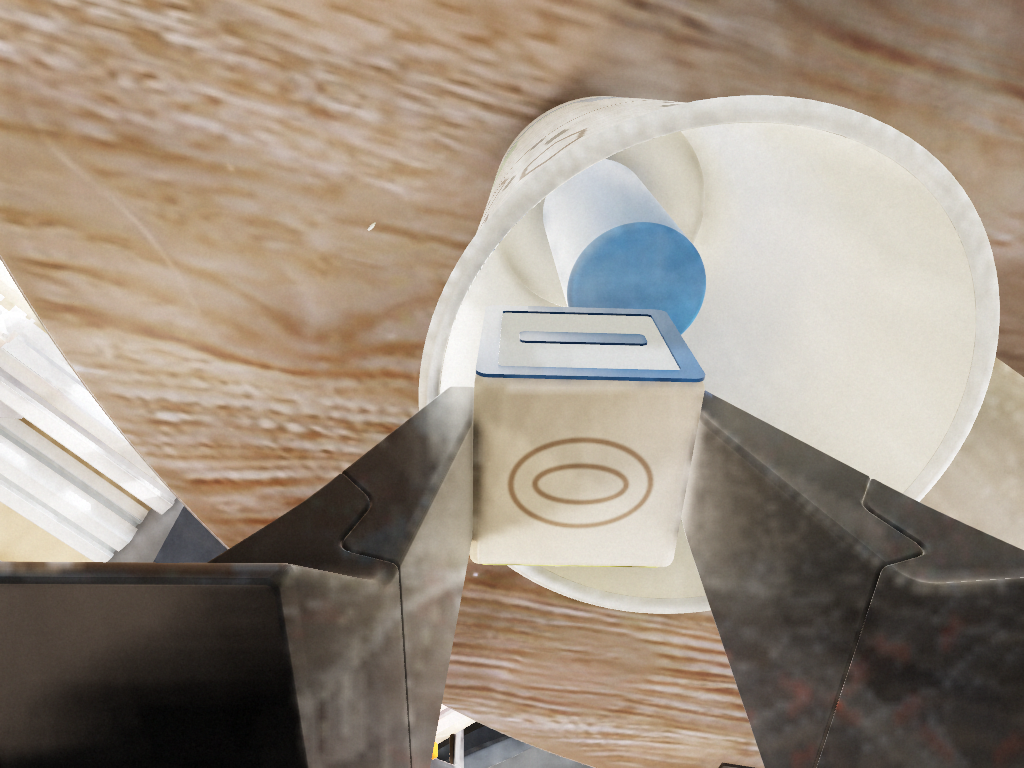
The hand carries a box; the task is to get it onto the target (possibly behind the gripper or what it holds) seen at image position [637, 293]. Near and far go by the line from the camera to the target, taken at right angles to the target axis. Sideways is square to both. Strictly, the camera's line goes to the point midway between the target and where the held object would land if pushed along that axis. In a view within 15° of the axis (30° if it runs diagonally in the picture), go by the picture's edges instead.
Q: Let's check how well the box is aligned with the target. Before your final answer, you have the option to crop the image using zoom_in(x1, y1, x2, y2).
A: zoom_in(280, 170, 770, 660)
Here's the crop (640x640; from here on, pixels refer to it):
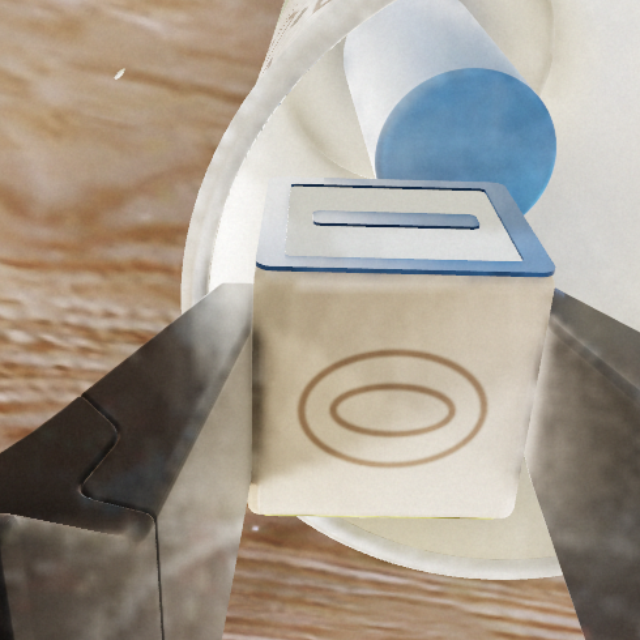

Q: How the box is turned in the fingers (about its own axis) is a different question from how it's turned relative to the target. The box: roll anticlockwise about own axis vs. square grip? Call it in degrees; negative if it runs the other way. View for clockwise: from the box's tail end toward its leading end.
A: -1

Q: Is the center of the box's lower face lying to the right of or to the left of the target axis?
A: left

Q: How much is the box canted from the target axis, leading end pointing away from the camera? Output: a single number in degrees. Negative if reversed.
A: +3

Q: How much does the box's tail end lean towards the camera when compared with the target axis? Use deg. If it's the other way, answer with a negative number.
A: +3

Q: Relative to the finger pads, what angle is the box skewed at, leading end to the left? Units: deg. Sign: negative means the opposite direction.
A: 0
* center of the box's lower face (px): (375, 289)
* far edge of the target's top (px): (493, 237)
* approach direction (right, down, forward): [-0.05, -0.48, 0.87]
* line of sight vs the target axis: 25°
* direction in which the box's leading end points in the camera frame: [-0.02, -0.44, 0.90]
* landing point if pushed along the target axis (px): (351, 187)
